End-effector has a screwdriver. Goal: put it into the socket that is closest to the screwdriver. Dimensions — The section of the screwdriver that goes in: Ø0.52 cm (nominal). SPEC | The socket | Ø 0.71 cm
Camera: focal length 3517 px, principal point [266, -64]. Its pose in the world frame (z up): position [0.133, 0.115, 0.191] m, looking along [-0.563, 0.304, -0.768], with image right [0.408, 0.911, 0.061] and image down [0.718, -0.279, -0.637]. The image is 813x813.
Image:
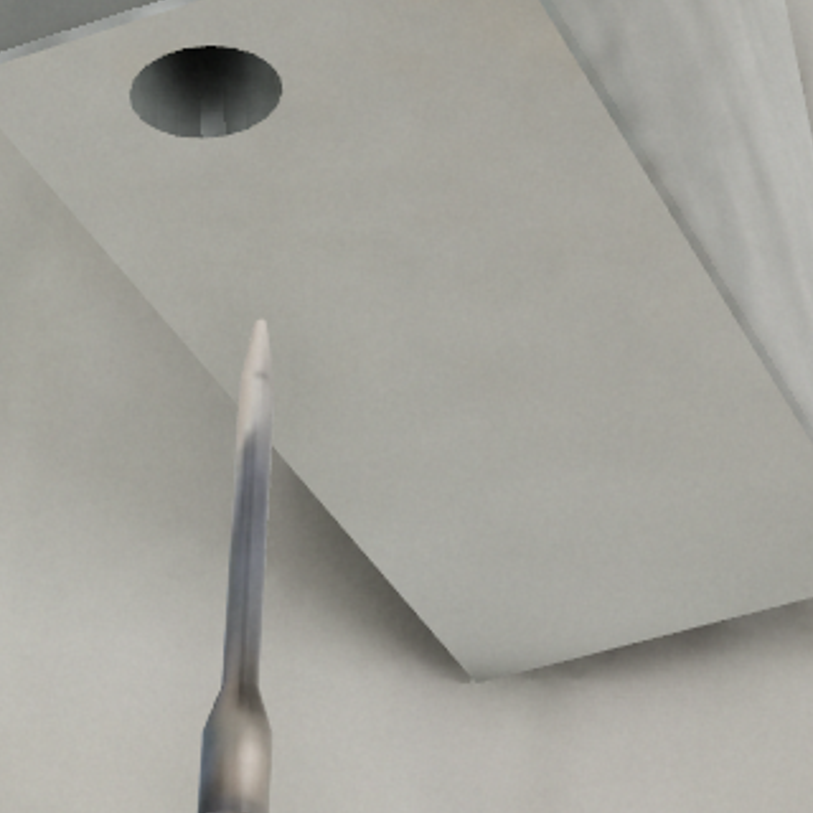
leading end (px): [260, 323]
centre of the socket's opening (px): [205, 92]
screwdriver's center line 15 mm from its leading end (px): [244, 610]
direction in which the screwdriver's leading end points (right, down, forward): [0.05, -0.75, 0.66]
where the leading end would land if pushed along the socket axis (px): [247, 139]
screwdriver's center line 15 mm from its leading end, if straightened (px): [282, 615]
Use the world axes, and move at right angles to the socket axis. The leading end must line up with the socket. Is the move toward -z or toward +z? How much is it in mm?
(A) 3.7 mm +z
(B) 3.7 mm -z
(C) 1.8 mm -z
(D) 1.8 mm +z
A
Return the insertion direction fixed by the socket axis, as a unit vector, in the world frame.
[-0.94, 0.35, 0.00]
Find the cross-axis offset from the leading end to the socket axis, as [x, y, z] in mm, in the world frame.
[-0.8, -2.0, 3.7]
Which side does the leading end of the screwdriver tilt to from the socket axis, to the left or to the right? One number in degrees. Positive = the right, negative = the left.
6
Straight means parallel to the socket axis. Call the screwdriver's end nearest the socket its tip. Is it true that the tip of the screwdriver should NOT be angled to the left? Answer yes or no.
no
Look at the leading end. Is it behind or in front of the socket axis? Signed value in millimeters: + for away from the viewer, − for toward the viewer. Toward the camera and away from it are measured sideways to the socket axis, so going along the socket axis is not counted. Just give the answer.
3.9
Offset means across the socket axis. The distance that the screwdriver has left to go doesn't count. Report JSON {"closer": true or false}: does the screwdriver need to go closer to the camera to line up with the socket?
{"closer": true}
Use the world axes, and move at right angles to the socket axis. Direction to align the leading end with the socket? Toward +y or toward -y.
-y
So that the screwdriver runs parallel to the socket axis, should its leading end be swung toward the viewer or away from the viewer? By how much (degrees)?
2° toward
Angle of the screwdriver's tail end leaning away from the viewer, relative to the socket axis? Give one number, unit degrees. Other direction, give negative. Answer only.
-2
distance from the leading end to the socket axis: 4.3 mm
